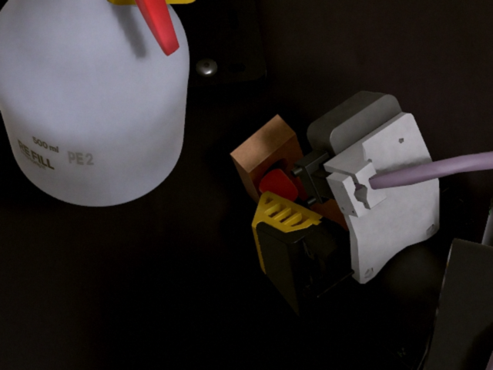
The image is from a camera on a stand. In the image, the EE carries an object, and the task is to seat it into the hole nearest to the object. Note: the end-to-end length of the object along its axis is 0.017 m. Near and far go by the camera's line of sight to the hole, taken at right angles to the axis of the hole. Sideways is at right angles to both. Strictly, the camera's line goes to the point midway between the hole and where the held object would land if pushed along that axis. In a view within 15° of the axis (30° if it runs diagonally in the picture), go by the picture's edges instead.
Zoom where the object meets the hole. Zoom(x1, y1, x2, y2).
zoom(220, 140, 320, 240)
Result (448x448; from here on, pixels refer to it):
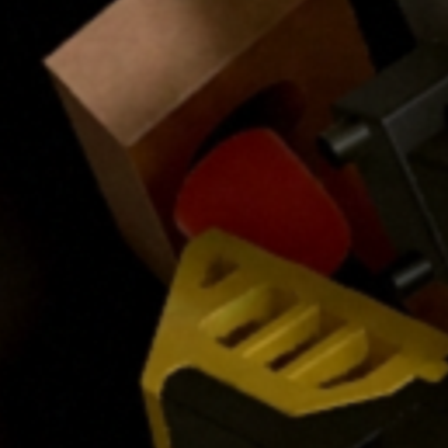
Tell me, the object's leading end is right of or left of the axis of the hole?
Left
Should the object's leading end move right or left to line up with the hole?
Right
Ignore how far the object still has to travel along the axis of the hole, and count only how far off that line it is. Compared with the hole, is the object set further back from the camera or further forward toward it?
Further forward
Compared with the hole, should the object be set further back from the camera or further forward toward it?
Further back
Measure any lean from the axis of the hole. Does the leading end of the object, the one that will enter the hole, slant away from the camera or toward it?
away
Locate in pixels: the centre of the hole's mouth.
(246, 139)
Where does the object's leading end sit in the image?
(224, 177)
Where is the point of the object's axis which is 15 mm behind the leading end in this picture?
(303, 258)
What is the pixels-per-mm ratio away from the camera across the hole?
3.2
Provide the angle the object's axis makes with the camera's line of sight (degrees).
63.2 deg
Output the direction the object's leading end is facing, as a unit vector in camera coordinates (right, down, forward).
[-0.62, -0.64, 0.46]
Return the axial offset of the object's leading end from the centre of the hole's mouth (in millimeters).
3.4 mm
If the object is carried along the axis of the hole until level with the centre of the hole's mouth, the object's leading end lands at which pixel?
(206, 158)
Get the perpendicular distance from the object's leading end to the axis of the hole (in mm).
6.5 mm
